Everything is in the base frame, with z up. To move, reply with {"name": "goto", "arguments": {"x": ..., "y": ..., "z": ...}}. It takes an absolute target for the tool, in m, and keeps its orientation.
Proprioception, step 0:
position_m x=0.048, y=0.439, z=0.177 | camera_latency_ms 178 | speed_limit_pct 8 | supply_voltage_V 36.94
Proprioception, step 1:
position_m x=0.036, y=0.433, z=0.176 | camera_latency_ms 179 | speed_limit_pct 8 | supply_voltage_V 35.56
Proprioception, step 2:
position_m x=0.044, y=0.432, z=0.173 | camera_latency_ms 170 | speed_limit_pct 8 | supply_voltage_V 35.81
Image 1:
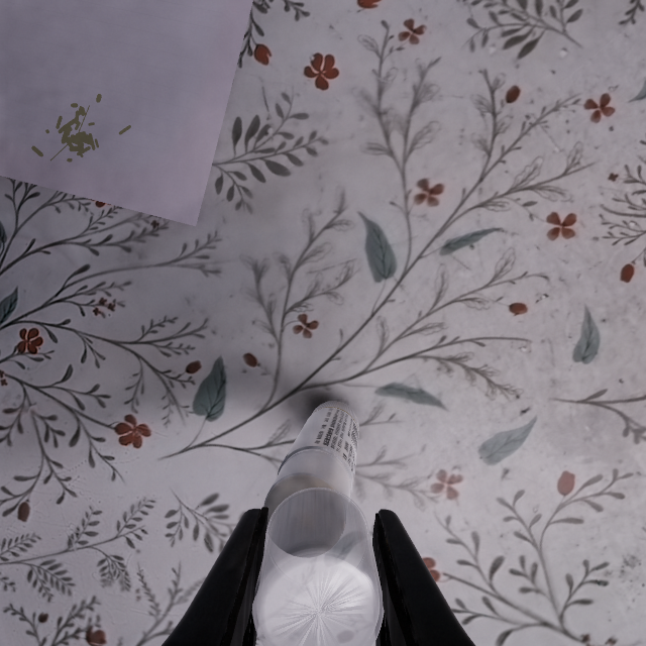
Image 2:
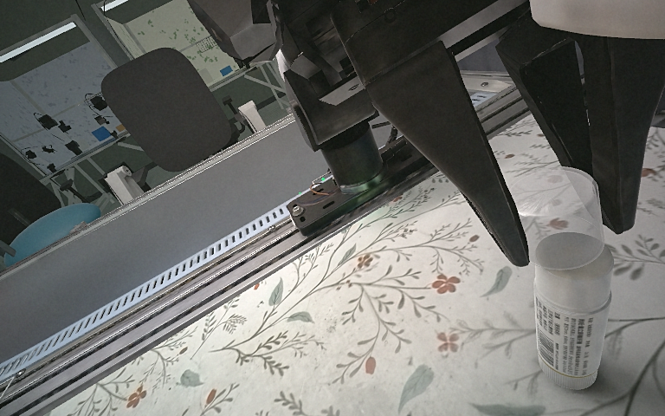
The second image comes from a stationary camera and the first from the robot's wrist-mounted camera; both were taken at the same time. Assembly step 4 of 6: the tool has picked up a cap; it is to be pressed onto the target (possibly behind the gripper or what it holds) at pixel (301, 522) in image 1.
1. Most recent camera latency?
170 ms

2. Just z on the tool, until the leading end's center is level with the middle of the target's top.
{"name": "goto", "arguments": {"x": 0.044, "y": 0.432, "z": 0.166}}

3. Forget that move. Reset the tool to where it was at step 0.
{"name": "goto", "arguments": {"x": 0.048, "y": 0.439, "z": 0.177}}
